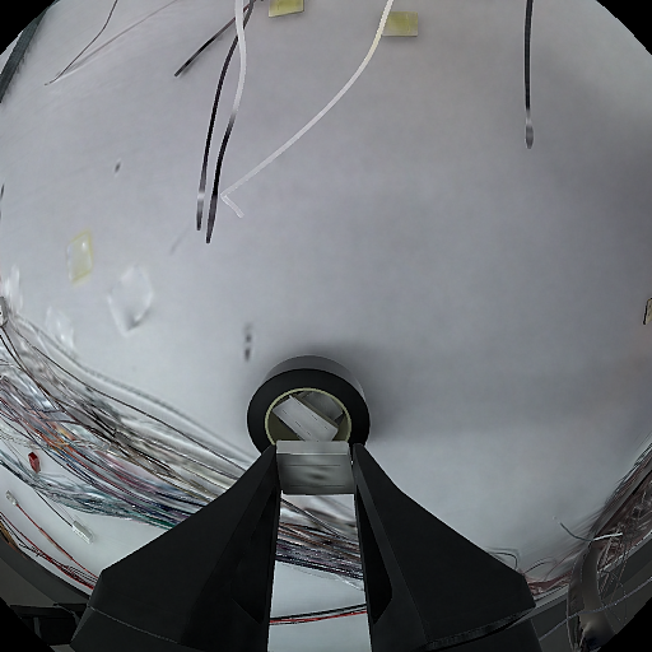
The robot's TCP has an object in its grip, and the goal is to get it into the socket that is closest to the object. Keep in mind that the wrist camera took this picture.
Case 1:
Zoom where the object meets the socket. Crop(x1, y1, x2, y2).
crop(250, 350, 410, 510)
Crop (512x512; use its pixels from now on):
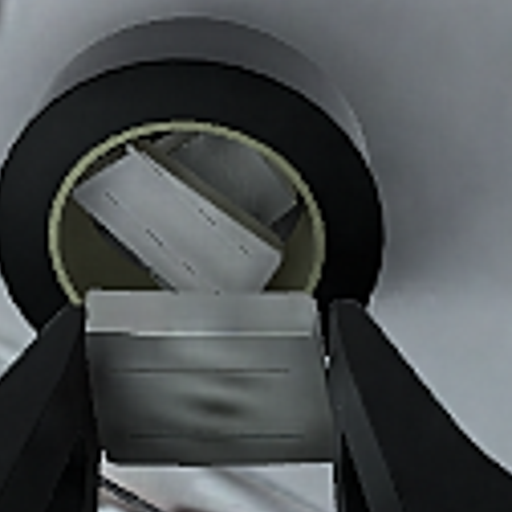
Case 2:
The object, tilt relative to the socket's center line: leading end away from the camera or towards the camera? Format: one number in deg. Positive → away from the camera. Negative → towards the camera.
-2
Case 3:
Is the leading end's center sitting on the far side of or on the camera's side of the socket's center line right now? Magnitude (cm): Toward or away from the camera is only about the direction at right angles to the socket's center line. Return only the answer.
camera's side, 0.1 cm
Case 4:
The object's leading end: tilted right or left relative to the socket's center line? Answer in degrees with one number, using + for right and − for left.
-1
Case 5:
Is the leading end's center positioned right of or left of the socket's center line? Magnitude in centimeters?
right, 0.5 cm
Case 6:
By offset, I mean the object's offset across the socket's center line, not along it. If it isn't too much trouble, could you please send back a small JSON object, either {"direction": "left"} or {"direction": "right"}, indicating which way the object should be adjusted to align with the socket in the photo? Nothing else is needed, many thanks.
{"direction": "left"}
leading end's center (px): x=215, y=357
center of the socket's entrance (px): x=185, y=249
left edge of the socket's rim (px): x=56, y=235
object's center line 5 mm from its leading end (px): x=214, y=384
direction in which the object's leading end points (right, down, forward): [-0.01, -0.21, 0.98]
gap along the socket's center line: 2.6 cm
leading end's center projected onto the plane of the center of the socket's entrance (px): x=220, y=248
